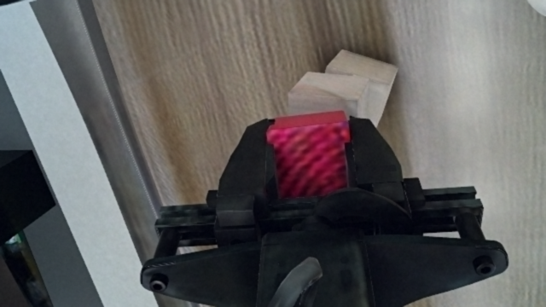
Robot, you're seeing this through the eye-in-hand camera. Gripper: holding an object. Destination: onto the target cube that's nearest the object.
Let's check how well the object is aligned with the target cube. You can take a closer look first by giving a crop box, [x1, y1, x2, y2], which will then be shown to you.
[240, 90, 410, 260]
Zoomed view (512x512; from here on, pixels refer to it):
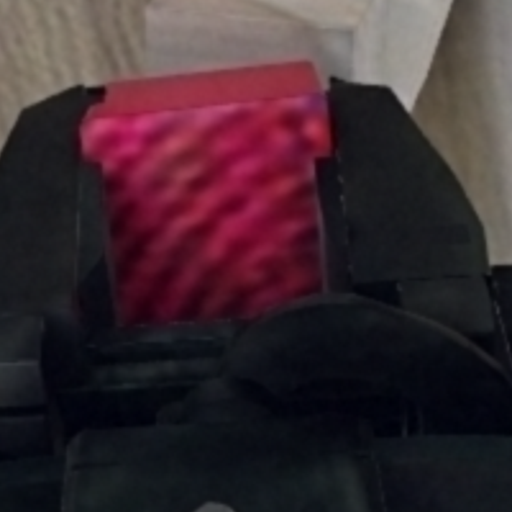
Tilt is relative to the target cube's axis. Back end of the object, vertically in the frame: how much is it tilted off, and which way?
14°, up
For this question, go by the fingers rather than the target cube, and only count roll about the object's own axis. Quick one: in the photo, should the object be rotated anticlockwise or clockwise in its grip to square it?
It should be rotated clockwise in its grip.
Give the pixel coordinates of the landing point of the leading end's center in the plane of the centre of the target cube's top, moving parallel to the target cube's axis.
(243, 137)
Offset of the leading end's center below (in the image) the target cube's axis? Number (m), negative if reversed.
0.0032
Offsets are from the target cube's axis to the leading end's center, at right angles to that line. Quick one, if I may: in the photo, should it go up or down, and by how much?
Up, 3.2 mm
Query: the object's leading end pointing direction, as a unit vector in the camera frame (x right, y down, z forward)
[0.09, -0.23, 0.97]
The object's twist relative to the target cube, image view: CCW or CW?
CCW
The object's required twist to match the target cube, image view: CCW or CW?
CW
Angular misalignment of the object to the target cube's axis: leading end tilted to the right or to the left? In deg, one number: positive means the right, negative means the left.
-14
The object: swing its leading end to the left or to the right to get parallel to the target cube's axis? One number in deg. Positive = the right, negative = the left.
14
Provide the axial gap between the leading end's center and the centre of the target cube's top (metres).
0.0130 m
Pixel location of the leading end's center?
(218, 176)
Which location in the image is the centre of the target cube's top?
(243, 116)
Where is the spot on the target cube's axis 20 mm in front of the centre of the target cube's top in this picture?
(204, 176)
